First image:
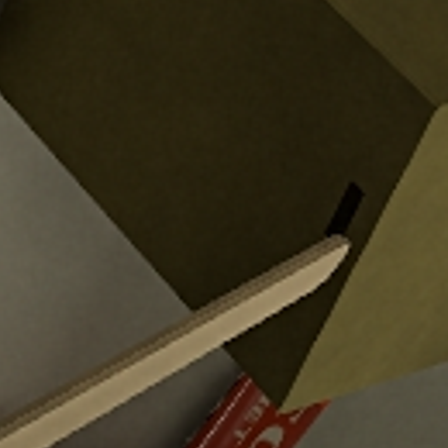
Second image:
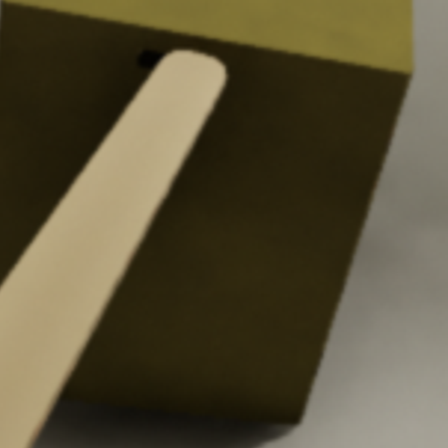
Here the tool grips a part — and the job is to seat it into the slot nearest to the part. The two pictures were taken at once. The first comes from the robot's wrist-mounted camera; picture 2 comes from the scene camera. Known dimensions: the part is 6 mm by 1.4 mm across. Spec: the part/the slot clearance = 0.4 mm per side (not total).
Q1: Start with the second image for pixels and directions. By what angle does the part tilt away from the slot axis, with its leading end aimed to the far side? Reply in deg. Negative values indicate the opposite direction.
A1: +16

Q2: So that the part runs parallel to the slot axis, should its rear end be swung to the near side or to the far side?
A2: far side

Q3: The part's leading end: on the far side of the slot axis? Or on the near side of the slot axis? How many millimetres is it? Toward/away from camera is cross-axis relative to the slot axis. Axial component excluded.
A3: 2.7 mm to the near side

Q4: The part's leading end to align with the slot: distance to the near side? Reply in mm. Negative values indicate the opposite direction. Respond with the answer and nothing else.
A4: -2.7

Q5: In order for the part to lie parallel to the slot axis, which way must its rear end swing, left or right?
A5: right

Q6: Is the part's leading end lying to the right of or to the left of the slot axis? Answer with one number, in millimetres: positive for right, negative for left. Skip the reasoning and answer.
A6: +2.3

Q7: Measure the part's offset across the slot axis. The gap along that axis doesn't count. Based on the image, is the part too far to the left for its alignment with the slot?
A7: No
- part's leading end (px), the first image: (336,255)
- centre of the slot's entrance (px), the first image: (344,213)
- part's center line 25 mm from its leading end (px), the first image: (212,325)
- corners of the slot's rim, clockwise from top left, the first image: (351,178), (365,193), (337,247), (323,233)
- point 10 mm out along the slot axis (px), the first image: (271,230)
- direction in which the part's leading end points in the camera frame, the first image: [0.40, -0.02, 0.92]
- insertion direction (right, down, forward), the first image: [0.65, 0.01, 0.76]
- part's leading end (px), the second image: (200,60)
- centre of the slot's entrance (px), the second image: (173,63)
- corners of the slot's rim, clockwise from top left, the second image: (138,48), (211,61), (208,78), (135,65)
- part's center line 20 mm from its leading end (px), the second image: (140,158)
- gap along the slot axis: 2.2 mm
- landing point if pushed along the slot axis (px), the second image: (204,46)
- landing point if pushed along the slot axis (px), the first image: (351,251)

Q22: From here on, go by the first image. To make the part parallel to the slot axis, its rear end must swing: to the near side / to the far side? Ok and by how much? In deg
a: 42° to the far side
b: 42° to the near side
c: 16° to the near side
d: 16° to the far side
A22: d

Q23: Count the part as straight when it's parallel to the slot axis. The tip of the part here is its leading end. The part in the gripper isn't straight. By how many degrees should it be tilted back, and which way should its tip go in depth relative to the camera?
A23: 16°, tip toward the camera
